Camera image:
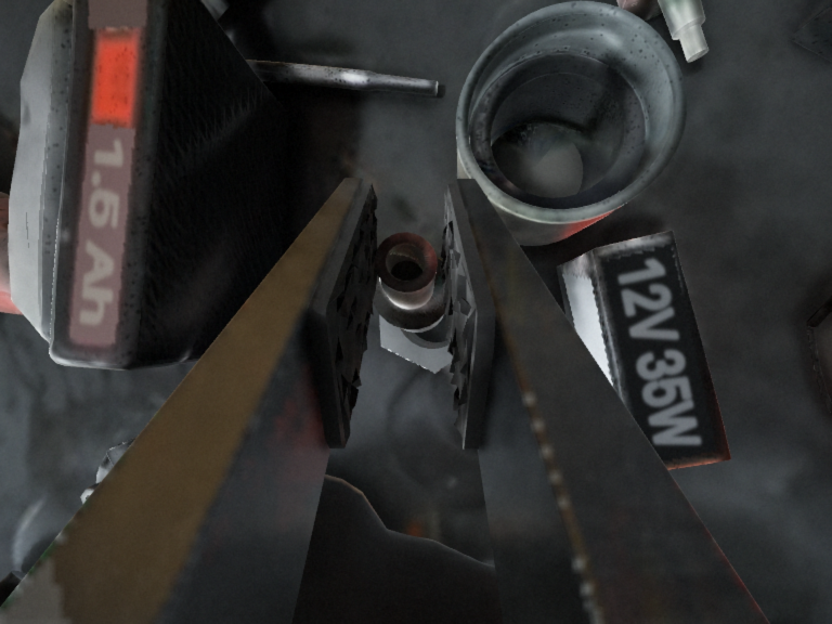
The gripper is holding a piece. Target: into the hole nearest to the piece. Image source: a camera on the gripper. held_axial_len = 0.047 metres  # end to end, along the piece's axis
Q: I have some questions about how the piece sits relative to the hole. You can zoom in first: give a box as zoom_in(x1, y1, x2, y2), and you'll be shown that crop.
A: zoom_in(330, 200, 520, 390)
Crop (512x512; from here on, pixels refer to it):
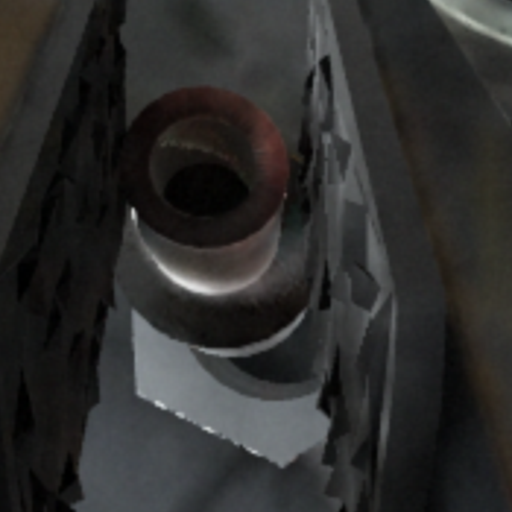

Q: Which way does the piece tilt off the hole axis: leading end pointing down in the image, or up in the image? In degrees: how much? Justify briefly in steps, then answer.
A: Leading end at (231, 273)
30 mm back along its center line: (216, 218)
If it were straight, that would be at (200, 265)
The difference has a component of 46.8 px up in the image
At about 11.15 px/mm, that's 46.8 / 11.15 = 4.2 mm
Its tail end leans asin(4.2 / 30) = 8° that way, so its leading end points down in the image
Final answer: 8° down

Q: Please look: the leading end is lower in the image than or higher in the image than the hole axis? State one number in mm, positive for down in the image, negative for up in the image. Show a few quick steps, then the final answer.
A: Leading end at (231, 273), hole at (271, 304)
Gap along the axis ≈ 8.2 mm
Pushed straight in, it lands at (237, 275)
Its miss has a component of 28.6 px up in the image
Scale that way ≈ 8.04 px/mm
Offset = 28.6 / 8.04 = 3.6 mm
Final answer: -3.6

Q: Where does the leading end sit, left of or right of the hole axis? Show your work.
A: Leading end at (231, 273), hole at (271, 304)
Gap along the axis ≈ 8.2 mm
Pushed straight in, it lands at (237, 275)
Its miss has a component of 33.5 px left
Scale that way ≈ 8.02 px/mm
Offset = 33.5 / 8.02 = 4.2 mm
Final answer: left

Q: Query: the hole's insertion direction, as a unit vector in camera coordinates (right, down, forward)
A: [0.09, 0.00, 1.00]

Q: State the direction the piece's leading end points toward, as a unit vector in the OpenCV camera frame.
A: [0.05, 0.14, 0.99]

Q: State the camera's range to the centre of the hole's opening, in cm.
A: 13.5 cm

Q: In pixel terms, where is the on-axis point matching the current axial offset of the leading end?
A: (267, 304)
